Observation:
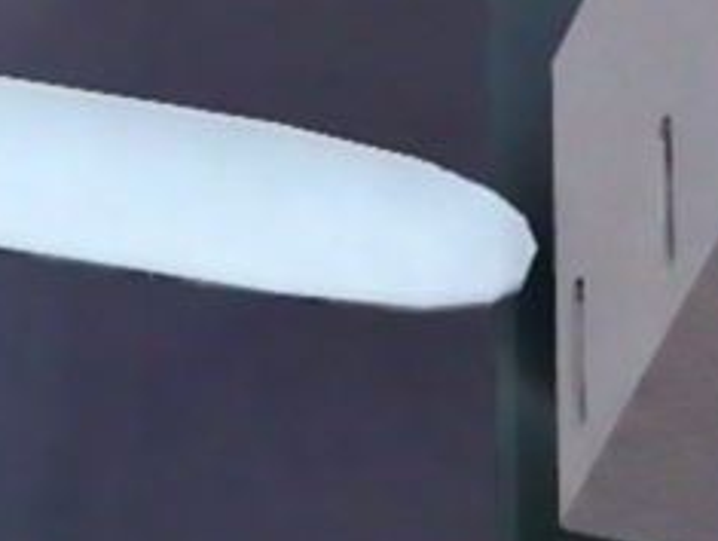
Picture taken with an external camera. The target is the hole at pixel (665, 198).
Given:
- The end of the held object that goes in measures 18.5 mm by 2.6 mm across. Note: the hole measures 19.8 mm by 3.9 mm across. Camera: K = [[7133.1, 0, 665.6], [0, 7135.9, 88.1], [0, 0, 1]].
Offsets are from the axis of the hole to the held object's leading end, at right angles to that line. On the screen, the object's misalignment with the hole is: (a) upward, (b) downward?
(b) downward
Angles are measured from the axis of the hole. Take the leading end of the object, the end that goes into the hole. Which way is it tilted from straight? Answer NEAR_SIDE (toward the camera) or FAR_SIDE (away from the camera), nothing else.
NEAR_SIDE
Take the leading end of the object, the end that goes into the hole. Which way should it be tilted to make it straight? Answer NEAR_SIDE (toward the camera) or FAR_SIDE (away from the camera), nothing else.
FAR_SIDE
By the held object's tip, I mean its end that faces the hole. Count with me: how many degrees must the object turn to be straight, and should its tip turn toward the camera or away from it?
3 degrees, away from the camera.
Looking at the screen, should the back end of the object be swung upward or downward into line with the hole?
upward
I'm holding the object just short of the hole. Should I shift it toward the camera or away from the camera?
I should shift it away from the camera.
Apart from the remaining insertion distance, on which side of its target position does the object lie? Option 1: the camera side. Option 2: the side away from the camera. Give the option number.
1
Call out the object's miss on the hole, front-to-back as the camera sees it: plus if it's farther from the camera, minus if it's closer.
-7 mm
